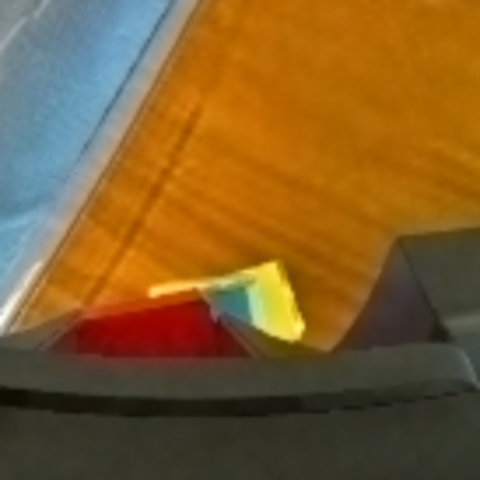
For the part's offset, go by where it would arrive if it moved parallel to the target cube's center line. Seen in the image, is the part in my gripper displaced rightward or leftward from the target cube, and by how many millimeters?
Leftward, 9.0 mm
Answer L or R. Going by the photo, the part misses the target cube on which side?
L
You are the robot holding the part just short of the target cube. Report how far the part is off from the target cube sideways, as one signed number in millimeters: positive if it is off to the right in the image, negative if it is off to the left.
-9.0 mm
